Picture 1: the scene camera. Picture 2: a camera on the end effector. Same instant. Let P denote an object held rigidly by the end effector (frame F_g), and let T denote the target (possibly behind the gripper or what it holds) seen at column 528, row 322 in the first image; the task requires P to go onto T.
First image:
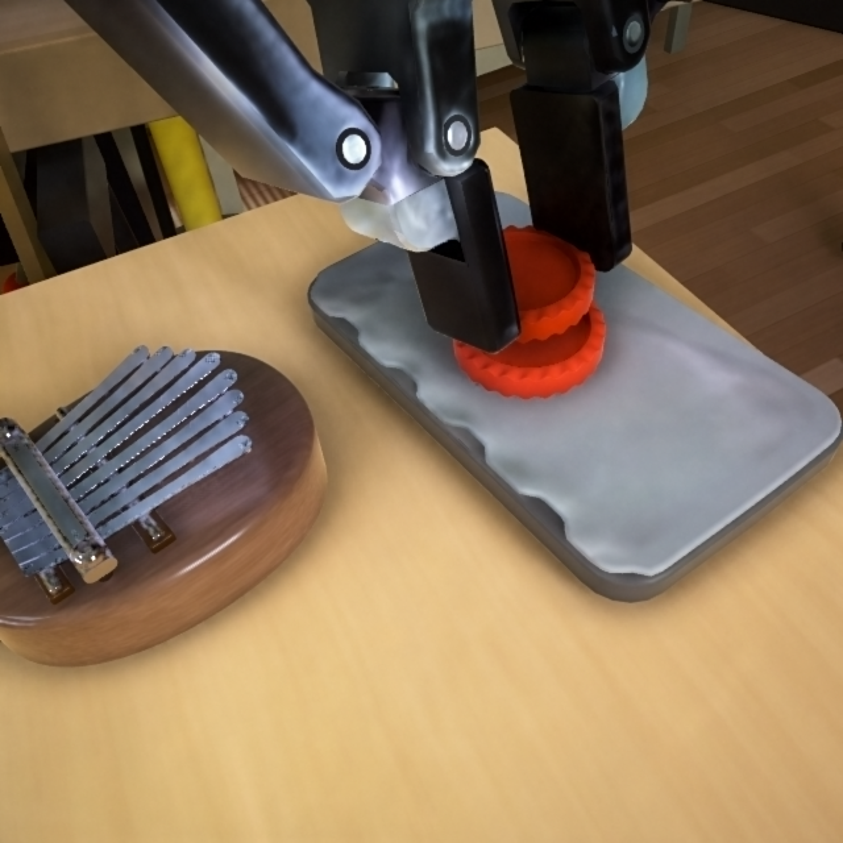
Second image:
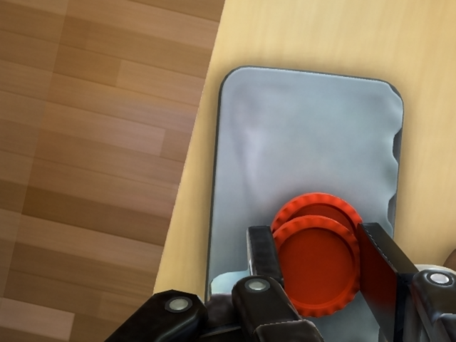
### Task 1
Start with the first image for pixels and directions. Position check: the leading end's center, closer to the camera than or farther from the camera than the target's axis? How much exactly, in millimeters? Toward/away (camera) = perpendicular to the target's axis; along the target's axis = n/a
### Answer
6.6 mm farther
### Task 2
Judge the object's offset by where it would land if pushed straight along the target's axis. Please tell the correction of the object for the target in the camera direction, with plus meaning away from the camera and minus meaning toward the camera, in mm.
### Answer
-6.6 mm
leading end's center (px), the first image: (516, 293)
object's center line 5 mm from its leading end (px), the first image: (517, 274)
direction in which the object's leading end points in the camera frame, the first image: [0.08, 0.65, 0.75]
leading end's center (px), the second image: (311, 263)
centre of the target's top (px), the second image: (319, 242)
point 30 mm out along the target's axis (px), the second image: (340, 261)
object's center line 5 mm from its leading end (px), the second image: (314, 267)
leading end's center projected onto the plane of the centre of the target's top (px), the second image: (309, 261)
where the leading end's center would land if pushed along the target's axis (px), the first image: (516, 301)
